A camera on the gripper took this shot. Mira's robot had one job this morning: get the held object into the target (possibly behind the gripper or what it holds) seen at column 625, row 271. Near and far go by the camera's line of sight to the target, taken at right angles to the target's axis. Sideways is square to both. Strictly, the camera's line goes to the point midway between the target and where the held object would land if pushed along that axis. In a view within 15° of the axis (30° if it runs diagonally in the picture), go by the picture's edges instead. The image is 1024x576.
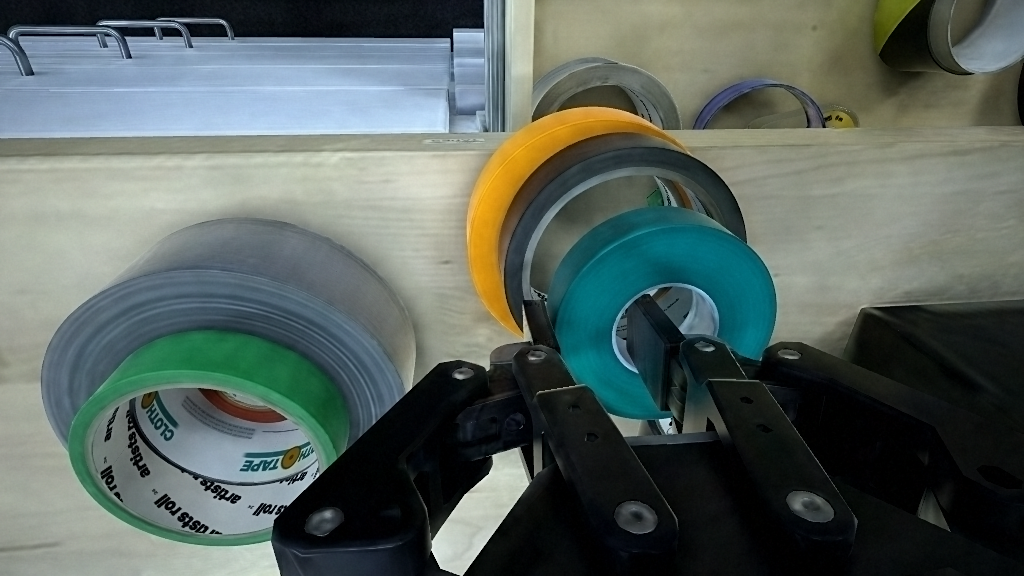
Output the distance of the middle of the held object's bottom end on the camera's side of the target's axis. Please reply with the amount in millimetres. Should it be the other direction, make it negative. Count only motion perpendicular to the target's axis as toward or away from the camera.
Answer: -5.2
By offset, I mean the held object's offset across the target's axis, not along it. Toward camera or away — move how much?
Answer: 5.2 mm toward the camera.
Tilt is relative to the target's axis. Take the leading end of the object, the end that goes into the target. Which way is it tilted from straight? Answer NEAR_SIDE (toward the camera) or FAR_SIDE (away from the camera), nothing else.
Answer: FAR_SIDE
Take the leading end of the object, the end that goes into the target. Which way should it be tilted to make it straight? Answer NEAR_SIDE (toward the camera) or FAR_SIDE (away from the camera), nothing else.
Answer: NEAR_SIDE
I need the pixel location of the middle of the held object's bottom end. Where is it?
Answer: [647, 303]
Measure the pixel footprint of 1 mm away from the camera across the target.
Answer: 2.2
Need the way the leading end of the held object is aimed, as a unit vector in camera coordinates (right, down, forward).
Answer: [-0.06, -0.43, 0.90]
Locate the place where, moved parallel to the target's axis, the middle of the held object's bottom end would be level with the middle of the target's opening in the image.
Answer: [632, 280]
